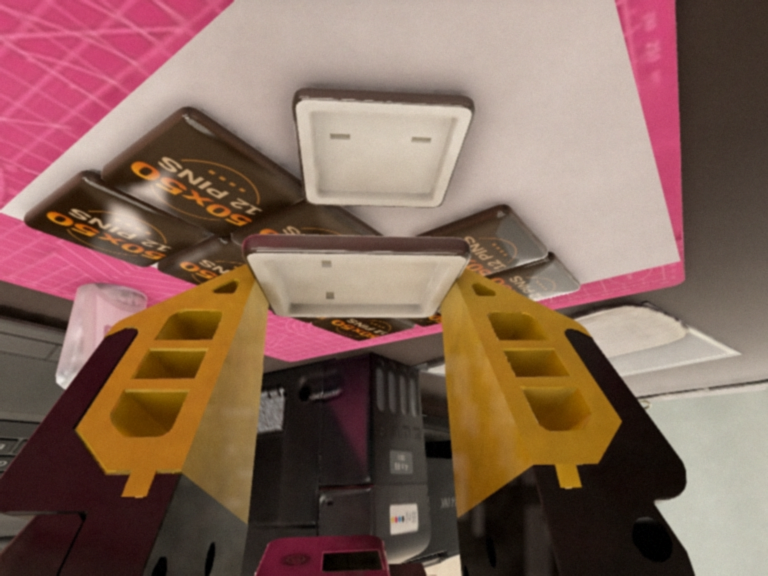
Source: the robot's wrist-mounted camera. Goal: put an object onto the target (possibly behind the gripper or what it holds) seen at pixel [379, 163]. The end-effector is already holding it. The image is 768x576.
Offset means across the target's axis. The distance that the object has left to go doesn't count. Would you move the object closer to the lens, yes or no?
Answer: No
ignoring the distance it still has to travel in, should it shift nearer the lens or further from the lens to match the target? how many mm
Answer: further from the lens, 6 mm
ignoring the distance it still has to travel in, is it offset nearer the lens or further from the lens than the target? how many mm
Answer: nearer the lens, 6 mm
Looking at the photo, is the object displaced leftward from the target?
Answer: Yes
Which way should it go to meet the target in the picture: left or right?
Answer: Right
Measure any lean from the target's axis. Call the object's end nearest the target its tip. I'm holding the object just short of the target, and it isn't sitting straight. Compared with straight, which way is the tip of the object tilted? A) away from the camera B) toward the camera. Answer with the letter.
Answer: B
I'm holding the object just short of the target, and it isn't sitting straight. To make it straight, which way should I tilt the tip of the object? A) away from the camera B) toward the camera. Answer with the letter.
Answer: A
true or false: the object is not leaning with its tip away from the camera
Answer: true
